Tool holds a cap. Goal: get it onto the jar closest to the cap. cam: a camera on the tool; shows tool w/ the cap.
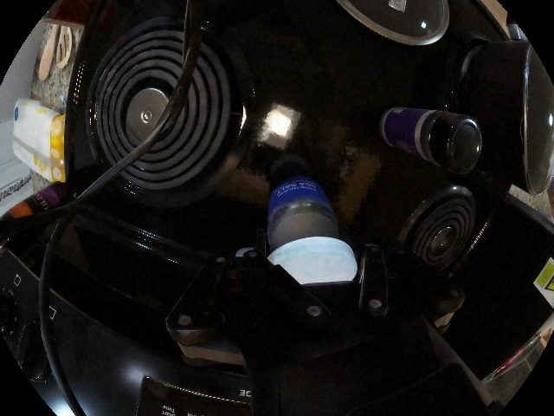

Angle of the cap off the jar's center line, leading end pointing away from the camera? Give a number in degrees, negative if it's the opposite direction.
-13
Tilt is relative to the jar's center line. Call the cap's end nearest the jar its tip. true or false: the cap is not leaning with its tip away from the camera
true
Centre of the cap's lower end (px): x=309, y=267
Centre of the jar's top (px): x=305, y=244
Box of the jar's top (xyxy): [270, 213, 340, 270]
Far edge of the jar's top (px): x=310, y=269
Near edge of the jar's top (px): x=299, y=213
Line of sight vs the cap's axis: 57°
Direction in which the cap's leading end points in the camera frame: [-0.05, -0.64, 0.77]
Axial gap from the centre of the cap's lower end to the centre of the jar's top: 27.0 mm
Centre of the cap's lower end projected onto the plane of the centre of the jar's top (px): x=304, y=244
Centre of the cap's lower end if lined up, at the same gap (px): x=310, y=266
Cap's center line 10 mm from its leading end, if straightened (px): x=311, y=277
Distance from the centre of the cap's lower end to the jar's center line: 0.6 mm
